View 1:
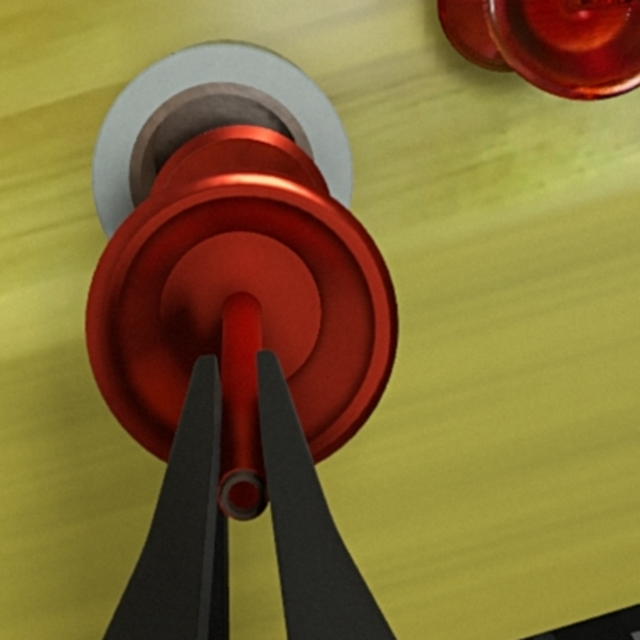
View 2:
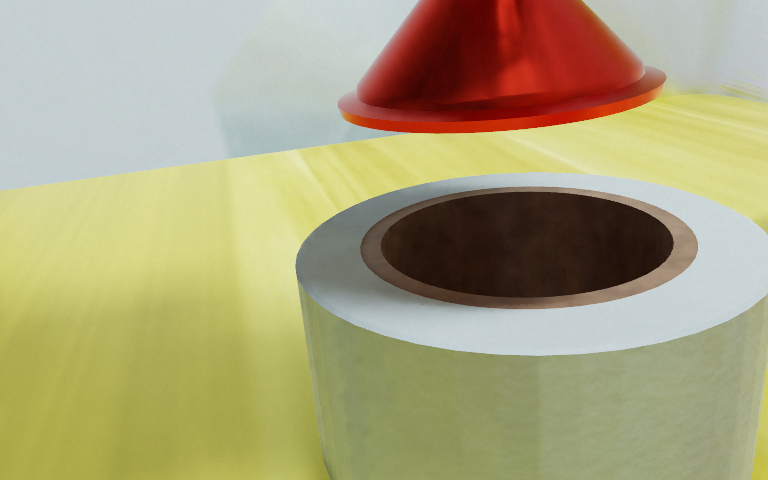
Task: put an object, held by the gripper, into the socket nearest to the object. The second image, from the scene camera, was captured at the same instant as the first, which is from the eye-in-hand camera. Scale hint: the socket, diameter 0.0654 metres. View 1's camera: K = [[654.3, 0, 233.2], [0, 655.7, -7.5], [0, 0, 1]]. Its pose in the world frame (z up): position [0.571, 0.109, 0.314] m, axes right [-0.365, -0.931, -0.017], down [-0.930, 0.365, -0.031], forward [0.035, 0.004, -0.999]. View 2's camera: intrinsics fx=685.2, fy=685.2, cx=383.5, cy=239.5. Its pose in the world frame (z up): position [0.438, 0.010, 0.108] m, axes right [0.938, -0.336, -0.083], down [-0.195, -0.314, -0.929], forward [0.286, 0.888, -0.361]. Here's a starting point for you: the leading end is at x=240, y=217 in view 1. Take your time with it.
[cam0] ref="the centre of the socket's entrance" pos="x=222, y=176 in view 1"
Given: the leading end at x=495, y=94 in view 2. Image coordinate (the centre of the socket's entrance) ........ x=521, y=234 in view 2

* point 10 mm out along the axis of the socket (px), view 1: x=221, y=182
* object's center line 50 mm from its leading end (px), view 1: x=241, y=279
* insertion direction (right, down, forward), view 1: [0.02, 0.03, 1.00]
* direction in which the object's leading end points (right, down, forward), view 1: [0.01, 0.01, 1.00]
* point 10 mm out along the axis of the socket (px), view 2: x=520, y=193
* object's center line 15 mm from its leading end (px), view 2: x=492, y=18
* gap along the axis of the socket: 34.1 mm
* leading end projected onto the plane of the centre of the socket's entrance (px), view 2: x=499, y=248
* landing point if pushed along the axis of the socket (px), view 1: x=241, y=191
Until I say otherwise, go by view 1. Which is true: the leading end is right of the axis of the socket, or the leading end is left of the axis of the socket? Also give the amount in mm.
right, 7.6 mm
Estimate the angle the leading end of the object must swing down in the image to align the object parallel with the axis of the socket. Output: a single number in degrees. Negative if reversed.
+1
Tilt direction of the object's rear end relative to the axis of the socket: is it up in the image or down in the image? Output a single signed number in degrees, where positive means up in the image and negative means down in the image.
-1
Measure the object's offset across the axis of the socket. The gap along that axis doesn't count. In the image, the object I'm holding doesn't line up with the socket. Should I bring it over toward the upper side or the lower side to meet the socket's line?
upper
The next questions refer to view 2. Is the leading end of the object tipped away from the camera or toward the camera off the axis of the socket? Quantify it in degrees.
away, 1 degree
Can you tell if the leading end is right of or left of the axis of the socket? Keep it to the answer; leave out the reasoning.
left
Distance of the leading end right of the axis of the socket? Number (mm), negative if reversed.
-4.9
